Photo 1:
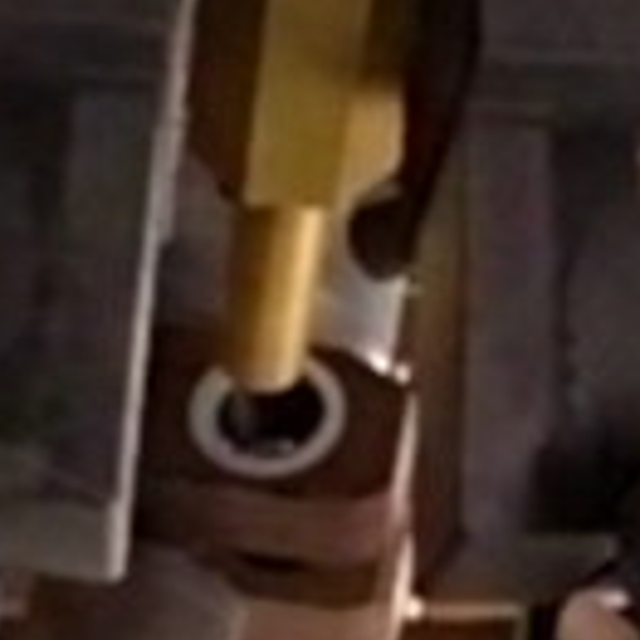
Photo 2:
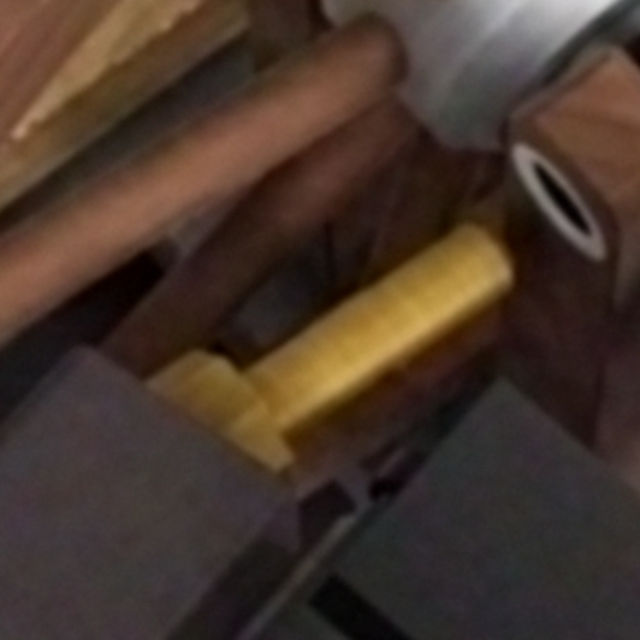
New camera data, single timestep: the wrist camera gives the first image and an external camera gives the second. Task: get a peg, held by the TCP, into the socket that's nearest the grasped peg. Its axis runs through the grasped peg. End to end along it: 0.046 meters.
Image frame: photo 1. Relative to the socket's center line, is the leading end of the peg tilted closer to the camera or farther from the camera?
Farther
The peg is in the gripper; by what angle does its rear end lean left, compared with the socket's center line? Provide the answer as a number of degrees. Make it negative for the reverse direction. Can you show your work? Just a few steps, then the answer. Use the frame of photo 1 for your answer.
Leading end at [259, 362]
20 mm back along its center line: [292, 130]
If it were straight, that would be at [222, 124]
The difference has a component of 68.6 px right
At about 20.8 px/mm, that's 68.6 / 20.8 = 3.3 mm
Its rear end leans asin(3.3 / 20) = 9° that way, so its leading end points left
Final answer: -9
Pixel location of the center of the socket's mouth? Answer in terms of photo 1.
[267, 412]
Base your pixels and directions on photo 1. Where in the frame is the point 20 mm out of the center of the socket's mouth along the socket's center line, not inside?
[233, 193]
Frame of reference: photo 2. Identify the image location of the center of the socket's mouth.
[560, 201]
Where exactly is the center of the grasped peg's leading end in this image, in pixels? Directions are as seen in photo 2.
[497, 249]
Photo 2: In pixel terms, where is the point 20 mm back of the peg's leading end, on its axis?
[247, 419]
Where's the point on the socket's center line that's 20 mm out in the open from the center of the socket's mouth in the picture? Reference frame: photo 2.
[314, 390]
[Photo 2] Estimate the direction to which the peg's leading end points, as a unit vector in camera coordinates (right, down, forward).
[0.81, -0.51, 0.30]
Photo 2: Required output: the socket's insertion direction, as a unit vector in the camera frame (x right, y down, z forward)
[0.79, -0.59, 0.15]
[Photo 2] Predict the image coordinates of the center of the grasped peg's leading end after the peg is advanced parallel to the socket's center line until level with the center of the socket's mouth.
[560, 201]
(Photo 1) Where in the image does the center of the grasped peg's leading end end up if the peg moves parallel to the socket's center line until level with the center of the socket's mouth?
[267, 412]
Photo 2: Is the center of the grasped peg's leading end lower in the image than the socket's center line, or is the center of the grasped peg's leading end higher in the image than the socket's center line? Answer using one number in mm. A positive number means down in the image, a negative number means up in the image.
0.0
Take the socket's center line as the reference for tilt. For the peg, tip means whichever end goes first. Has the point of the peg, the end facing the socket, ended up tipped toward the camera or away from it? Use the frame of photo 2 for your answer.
Away from it
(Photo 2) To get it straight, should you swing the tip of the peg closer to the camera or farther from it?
closer
